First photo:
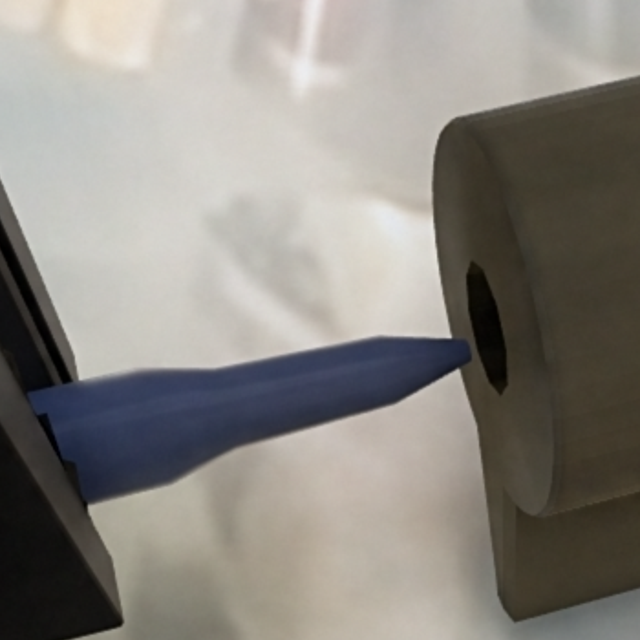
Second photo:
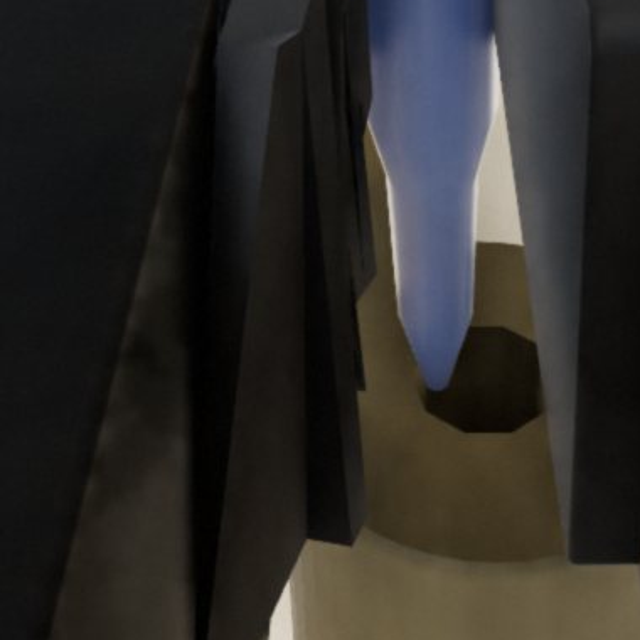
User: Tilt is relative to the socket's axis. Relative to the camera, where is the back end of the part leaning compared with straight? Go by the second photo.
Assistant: Toward the camera

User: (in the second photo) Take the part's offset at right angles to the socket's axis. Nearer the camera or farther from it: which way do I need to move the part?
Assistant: Farther from it.

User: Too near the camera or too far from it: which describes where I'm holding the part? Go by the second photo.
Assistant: Too near the camera.

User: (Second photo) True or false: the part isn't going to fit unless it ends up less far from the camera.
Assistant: False

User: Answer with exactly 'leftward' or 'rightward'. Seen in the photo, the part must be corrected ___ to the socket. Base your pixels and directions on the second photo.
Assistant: rightward

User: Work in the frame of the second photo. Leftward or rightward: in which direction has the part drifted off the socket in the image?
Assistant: Leftward

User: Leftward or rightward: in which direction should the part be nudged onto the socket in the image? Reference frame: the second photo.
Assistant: Rightward
